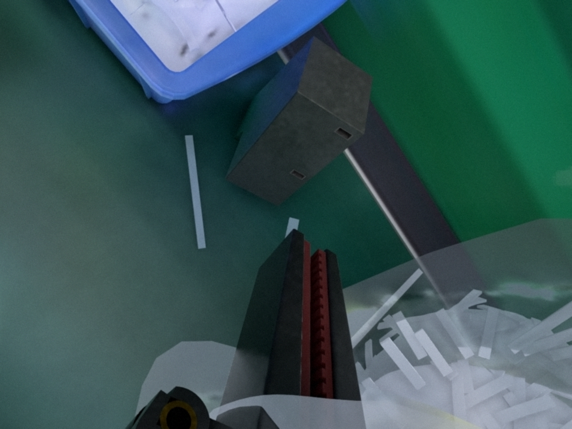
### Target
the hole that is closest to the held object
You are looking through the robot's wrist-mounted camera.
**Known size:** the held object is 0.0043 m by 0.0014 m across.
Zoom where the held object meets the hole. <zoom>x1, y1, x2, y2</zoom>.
<zoom>240, 160, 340, 260</zoom>
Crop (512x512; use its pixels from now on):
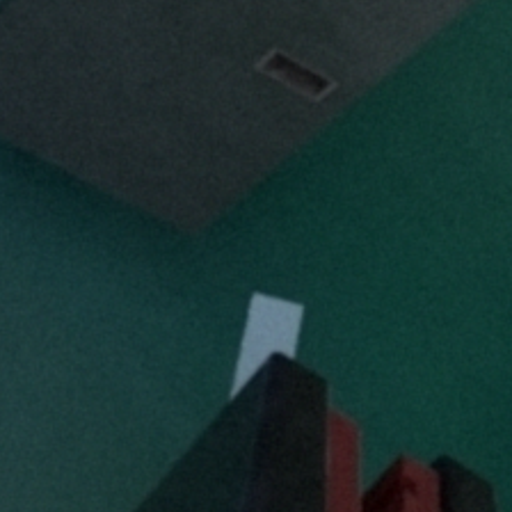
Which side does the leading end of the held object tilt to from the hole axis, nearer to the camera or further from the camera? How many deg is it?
further, 17°
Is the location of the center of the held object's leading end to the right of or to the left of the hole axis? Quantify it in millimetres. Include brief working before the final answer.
Leading end at (277, 305), hole at (296, 75)
Gap along the axis ≈ 25.2 mm
Pushed straight in, it lands at (332, 81)
Its miss has a component of 36.4 px to the right
Scale that way ≈ 10.79 px/mm
Offset = 36.4 / 10.79 = 3.4 mm
Answer: right, 3.4 mm
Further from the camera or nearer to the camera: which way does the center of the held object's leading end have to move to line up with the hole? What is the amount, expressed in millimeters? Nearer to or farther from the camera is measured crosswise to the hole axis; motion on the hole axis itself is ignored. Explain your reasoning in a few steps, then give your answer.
Leading end at (277, 305), hole at (296, 75)
Gap along the axis ≈ 25.2 mm
Pushed straight in, it lands at (332, 81)
Its miss has a component of 2.9 px nearer to the camera
Scale that way ≈ 6.74 px/mm
Offset = 2.9 / 6.74 = 0.4 mm
Answer: further, 0.4 mm
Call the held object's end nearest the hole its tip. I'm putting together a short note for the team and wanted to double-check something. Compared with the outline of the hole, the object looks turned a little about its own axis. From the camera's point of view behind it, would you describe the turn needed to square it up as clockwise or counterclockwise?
Clockwise
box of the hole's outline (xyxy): [260, 51, 332, 97]
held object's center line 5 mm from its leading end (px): (269, 343)
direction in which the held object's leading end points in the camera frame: [0.15, -0.64, 0.76]
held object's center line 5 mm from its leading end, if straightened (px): (265, 354)
